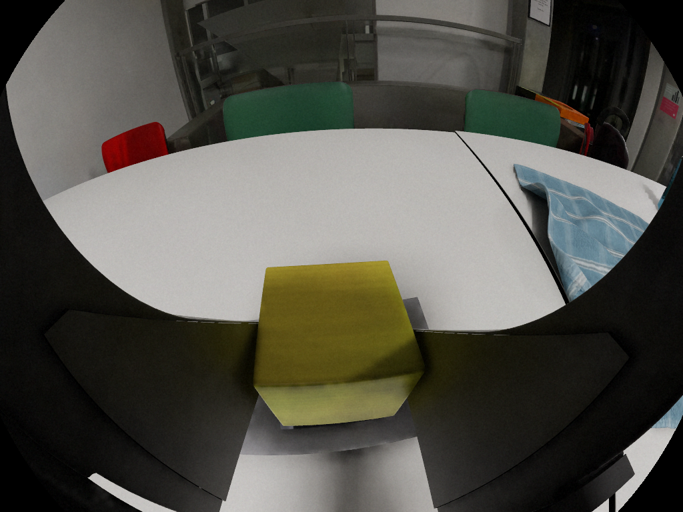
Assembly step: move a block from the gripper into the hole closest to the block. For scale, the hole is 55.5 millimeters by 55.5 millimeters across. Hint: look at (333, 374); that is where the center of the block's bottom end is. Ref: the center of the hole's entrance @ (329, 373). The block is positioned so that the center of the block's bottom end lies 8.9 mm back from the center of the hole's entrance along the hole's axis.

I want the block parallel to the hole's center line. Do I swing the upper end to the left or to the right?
Left

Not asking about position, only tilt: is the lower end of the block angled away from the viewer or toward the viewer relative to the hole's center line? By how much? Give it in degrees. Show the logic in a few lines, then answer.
Lower end at (333, 374)
50 mm back along its center line: (333, 312)
If it were straight, that would be at (320, 329)
The difference has a component of 14.2 px away from the viewer
At about 2.7 px/mm, that's 14.2 / 2.7 = 5.3 mm
Its upper end leans asin(5.3 / 50) = 6° that way, so its lower end points toward the viewer
Final answer: Toward, 6 deg

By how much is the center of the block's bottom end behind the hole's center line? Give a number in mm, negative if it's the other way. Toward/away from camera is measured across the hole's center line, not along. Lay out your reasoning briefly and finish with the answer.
Lower end at (333, 374), hole at (329, 373)
Gap along the axis ≈ 8.9 mm
Pushed straight in, it lands at (335, 379)
Its miss has a component of 7.2 px toward the viewer
Scale that way ≈ 1.8 px/mm
Offset = 7.2 / 1.8 = 4.0 mm
Final answer: -4.0

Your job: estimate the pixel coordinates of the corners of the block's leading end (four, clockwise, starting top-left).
(283, 335), (374, 328), (394, 415), (282, 426)

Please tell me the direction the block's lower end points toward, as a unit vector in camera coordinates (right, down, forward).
[-0.02, 0.77, 0.64]

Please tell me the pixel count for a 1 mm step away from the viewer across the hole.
1.8

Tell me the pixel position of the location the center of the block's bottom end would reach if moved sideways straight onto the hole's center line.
(328, 368)

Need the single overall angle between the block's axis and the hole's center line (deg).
9 deg
